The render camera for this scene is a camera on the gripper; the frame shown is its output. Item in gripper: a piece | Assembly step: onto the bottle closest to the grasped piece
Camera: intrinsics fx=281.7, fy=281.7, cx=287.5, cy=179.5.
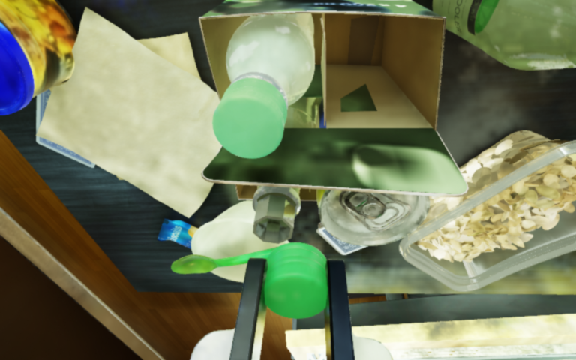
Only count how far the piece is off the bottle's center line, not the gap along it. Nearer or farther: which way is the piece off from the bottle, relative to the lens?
Nearer

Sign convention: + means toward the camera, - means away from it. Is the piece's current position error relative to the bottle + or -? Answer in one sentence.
The error is +.

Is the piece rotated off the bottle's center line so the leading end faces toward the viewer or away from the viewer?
away

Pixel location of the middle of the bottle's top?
(272, 230)

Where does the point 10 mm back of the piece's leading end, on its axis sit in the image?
(296, 281)

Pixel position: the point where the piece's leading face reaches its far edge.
(294, 282)

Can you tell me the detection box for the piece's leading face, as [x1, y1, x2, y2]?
[267, 239, 326, 282]

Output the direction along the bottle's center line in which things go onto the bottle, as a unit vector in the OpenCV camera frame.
[0.07, -0.63, 0.77]

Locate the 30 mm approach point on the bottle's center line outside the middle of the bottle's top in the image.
(264, 287)

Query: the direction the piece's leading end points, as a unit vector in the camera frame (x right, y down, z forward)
[0.06, -0.50, 0.86]

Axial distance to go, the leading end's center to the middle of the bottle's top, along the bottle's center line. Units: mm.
18.6 mm

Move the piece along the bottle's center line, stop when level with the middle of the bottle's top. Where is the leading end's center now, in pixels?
(298, 229)

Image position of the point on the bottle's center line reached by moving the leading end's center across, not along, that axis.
(268, 263)
